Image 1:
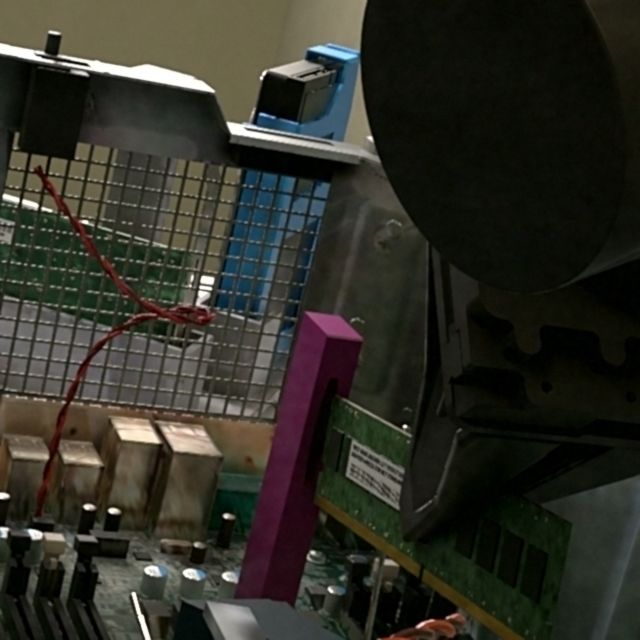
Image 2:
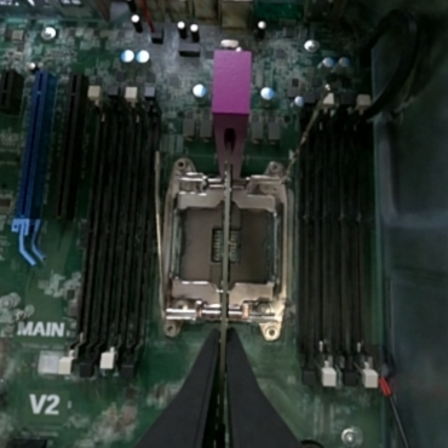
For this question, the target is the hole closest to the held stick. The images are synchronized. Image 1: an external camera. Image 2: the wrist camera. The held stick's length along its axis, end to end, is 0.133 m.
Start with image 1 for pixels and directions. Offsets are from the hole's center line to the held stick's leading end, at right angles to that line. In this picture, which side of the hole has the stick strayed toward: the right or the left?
It has strayed toward the left.
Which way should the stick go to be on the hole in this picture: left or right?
right
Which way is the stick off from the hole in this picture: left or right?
left
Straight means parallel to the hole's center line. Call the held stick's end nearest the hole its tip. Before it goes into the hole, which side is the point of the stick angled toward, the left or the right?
It's angled toward the left.
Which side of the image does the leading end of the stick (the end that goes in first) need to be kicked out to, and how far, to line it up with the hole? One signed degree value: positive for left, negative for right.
-3°
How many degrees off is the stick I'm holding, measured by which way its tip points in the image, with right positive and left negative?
-3°
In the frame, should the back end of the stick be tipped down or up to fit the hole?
down
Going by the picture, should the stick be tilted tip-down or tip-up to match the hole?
tip-up
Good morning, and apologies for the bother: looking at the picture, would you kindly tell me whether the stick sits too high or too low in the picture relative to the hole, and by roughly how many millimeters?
Too low, by 3 mm
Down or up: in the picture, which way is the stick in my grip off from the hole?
down
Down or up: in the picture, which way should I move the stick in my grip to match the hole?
up
